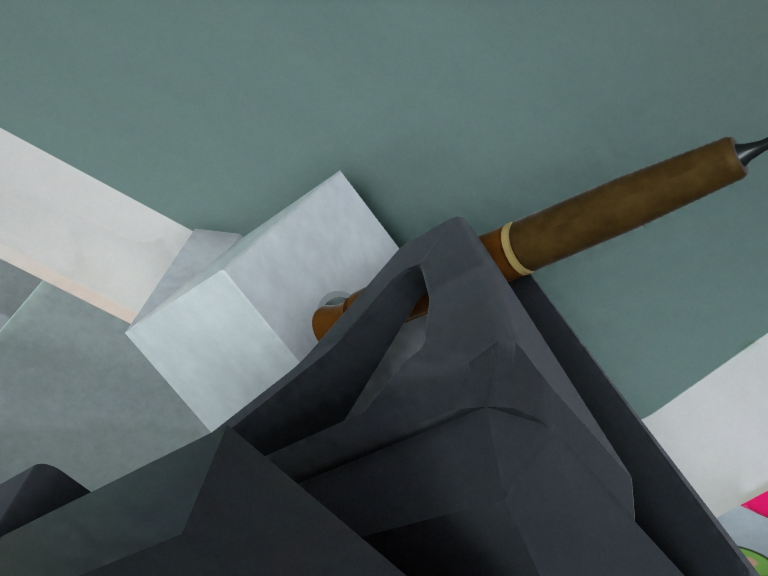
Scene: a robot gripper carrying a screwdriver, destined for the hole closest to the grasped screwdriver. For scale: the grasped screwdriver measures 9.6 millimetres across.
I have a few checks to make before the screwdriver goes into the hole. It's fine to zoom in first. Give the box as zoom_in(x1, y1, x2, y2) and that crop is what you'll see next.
zoom_in(200, 250, 390, 440)
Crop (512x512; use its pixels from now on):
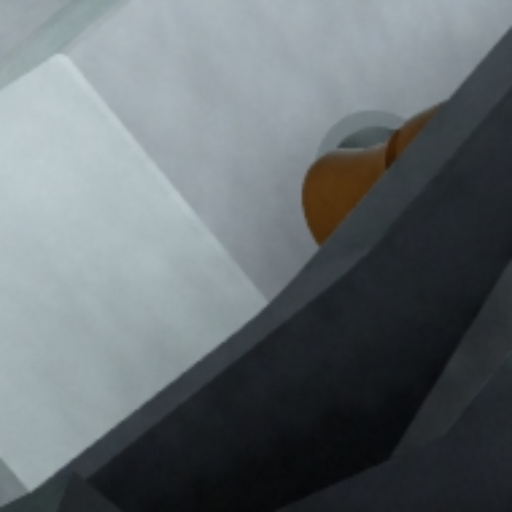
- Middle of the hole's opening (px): (385, 192)
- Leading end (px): (343, 213)
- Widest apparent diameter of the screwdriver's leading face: 124 px
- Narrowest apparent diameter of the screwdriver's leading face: 83 px
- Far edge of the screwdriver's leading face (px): (380, 197)
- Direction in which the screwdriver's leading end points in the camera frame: [-0.73, 0.32, 0.60]
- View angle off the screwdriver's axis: 48.2°
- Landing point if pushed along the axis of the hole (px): (310, 227)
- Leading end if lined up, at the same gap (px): (418, 178)

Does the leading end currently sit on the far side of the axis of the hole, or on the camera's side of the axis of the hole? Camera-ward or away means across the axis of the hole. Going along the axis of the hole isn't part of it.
Camera's side

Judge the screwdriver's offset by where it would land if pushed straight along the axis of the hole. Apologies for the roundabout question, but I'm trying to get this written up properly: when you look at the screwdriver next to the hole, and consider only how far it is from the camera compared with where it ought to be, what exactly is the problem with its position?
It's too close to the camera

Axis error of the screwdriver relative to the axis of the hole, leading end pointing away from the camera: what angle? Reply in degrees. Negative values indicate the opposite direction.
-11.9

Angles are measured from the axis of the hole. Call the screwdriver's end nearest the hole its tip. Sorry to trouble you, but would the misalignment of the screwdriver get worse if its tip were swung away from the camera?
No
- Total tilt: 11.9°
